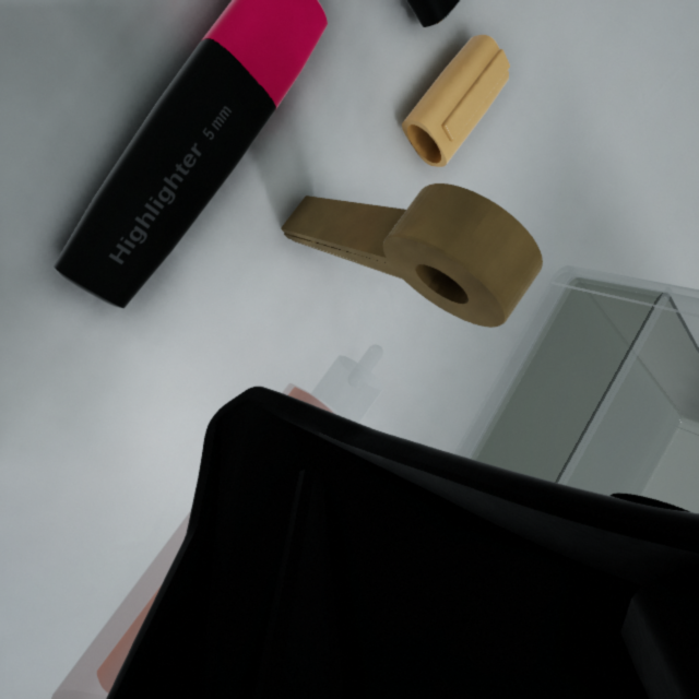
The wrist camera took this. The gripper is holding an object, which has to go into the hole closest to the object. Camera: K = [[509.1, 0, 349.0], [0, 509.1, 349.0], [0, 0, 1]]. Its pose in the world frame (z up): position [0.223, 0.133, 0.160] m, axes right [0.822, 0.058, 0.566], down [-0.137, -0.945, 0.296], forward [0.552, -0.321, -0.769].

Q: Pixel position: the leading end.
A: (379, 346)
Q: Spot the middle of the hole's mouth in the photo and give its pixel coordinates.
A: (441, 284)
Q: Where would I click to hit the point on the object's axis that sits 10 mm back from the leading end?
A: (354, 380)
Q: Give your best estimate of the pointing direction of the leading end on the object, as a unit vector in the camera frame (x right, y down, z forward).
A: [0.58, -0.77, 0.26]
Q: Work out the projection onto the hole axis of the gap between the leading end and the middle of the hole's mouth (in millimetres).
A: 21.3
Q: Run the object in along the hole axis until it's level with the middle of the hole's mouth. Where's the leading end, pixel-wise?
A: (432, 272)
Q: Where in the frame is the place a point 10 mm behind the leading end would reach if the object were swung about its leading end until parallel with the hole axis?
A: (354, 381)
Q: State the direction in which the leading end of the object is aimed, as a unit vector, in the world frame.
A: [0.73, 0.68, -0.10]
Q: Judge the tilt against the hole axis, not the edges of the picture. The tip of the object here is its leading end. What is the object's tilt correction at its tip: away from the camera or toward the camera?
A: The tip needs 8° toward the camera.
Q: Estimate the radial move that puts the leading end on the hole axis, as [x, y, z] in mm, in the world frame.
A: [3.7, -3.2, -0.4]
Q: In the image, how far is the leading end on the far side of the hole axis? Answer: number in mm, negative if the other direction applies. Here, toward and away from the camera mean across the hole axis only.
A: -3.6
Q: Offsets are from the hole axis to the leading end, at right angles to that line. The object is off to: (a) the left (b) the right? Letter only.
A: a
